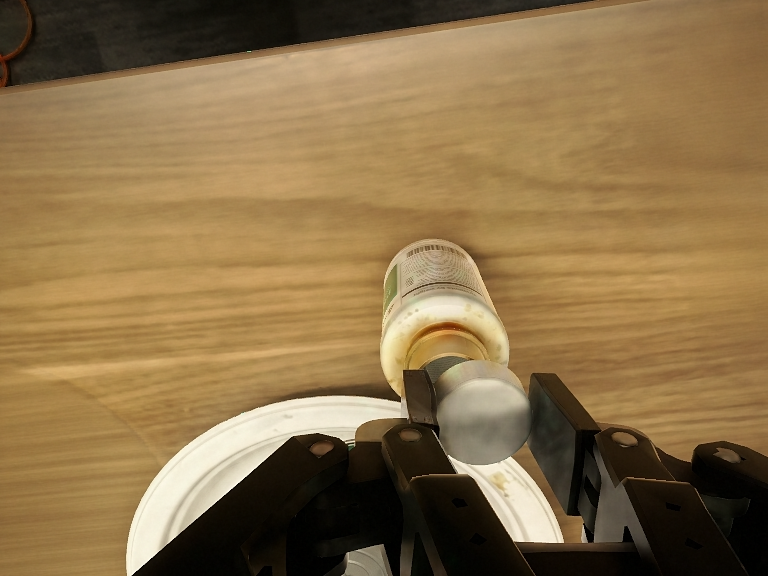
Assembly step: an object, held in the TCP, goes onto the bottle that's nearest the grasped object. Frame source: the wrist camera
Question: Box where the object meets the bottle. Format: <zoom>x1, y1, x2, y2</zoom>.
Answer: <zoom>350, 290, 550, 490</zoom>
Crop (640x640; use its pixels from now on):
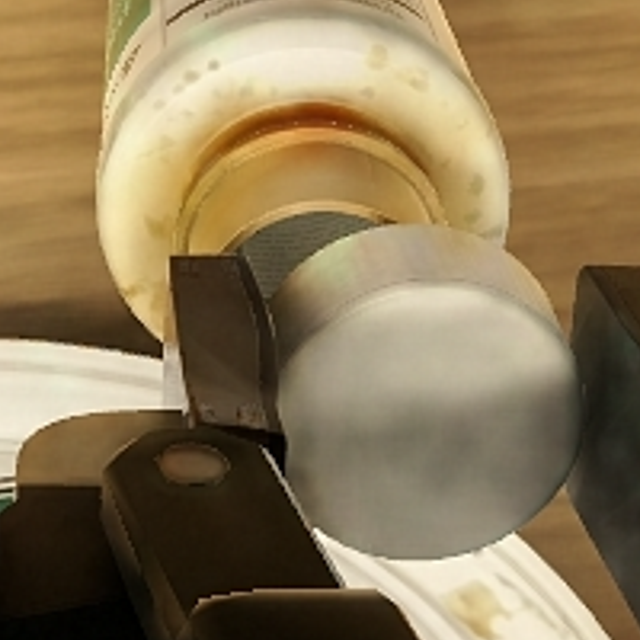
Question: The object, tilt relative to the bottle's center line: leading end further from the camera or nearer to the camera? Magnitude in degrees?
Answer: further, 1°
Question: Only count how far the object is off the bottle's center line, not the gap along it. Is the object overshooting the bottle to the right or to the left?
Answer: right
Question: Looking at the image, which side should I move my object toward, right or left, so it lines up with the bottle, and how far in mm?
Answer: Left, 6 mm
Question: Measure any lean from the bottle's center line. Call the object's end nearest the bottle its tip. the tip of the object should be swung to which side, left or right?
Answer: right
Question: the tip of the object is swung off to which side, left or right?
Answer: left
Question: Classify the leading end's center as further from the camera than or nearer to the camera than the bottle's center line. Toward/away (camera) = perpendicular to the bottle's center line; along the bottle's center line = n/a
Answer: further
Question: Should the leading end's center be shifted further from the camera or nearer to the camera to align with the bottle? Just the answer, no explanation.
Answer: nearer
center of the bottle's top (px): [321, 311]
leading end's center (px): [402, 363]
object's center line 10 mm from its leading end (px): [425, 421]
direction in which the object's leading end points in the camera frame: [-0.04, -0.30, 0.95]
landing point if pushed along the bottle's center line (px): [394, 330]
